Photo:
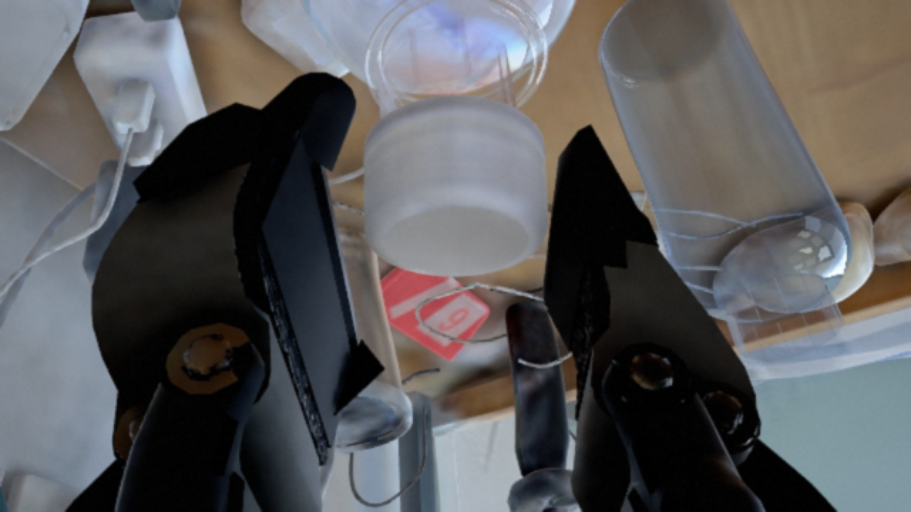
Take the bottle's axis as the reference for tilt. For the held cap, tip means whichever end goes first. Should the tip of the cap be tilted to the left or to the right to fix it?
The tip should be tilted to the left.
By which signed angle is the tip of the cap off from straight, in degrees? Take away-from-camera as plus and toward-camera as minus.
-10°
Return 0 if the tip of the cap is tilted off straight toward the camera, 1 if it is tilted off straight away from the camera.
0
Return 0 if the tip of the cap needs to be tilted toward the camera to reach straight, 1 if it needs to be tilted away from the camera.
1
